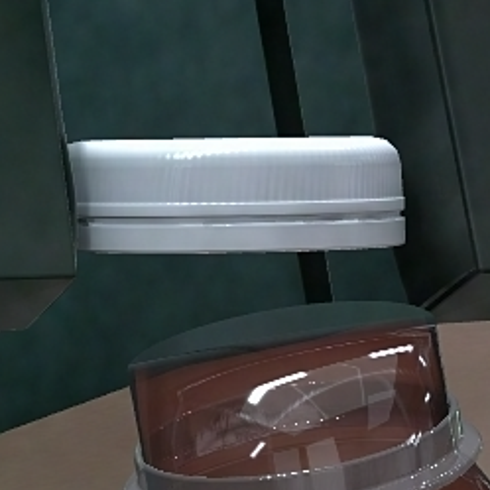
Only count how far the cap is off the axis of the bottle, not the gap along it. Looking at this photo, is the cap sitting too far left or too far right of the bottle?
It's sitting too far left.
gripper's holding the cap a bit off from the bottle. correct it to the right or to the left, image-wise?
to the right
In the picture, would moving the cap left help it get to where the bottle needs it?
No
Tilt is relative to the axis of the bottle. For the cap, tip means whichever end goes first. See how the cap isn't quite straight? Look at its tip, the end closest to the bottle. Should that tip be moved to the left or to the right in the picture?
Right
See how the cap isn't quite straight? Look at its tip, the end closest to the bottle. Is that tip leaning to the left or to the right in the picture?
Left
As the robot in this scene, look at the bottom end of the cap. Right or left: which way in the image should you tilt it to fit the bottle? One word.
right
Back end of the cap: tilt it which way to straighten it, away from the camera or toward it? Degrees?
Toward the camera, 11°
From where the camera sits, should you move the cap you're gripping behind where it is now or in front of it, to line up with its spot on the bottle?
In front
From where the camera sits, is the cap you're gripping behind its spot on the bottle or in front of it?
Behind
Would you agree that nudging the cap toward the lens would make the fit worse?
No
